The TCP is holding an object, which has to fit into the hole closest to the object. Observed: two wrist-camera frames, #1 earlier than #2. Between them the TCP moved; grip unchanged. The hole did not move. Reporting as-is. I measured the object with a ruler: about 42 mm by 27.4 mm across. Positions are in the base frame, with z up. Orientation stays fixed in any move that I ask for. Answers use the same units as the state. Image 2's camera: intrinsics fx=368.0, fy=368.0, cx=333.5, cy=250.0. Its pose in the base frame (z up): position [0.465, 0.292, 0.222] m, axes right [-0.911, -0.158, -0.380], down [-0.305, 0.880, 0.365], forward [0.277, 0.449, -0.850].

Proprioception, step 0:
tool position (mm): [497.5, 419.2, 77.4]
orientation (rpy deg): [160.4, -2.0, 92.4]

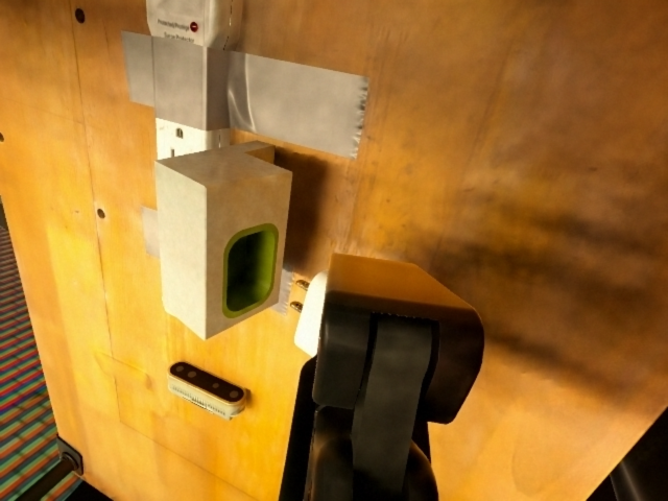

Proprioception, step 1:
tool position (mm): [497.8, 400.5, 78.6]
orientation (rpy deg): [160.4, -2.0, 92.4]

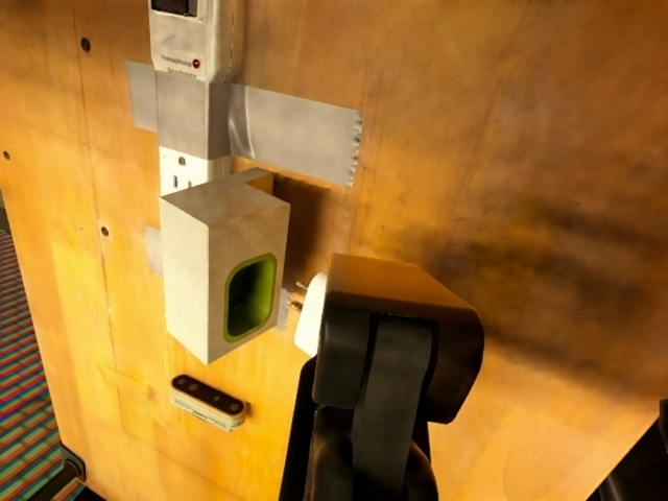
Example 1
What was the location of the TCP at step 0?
[497.5, 419.2, 77.4]
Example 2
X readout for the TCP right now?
497.8
